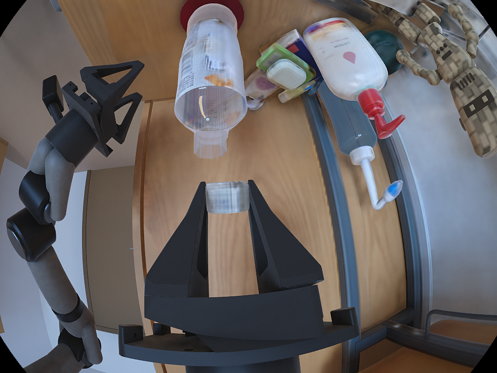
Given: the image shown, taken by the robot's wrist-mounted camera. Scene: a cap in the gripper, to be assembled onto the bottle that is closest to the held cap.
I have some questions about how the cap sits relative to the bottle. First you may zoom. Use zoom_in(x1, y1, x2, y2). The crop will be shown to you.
zoom_in(160, 110, 270, 220)
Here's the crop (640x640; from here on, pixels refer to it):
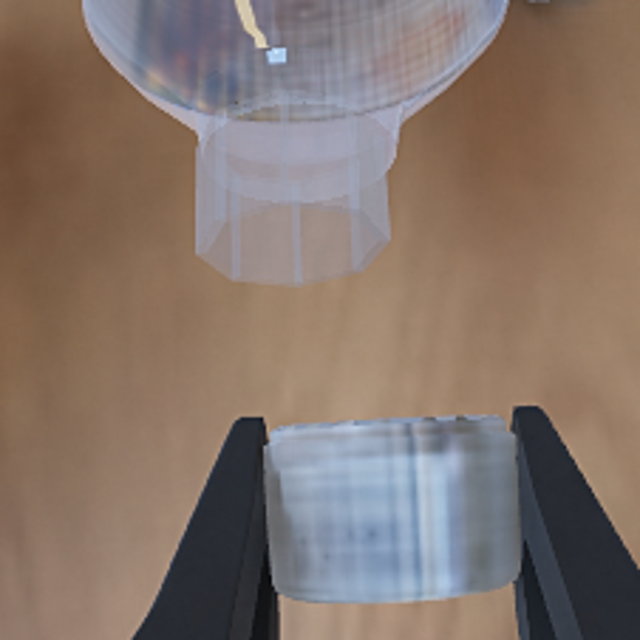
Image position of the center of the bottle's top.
[292, 247]
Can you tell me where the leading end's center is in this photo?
[387, 421]
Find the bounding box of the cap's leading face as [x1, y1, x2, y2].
[269, 414, 505, 427]
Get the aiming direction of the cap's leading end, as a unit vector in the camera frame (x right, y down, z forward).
[-0.05, -1.00, 0.00]
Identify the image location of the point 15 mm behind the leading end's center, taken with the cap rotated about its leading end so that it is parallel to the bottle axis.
[397, 549]
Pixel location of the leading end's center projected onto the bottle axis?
[300, 432]
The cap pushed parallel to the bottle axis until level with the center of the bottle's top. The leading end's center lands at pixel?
[375, 234]
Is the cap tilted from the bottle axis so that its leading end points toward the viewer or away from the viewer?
toward
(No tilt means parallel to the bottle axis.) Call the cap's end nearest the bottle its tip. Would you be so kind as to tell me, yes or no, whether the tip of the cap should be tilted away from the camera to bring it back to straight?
Yes
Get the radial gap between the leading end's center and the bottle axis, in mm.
10 mm
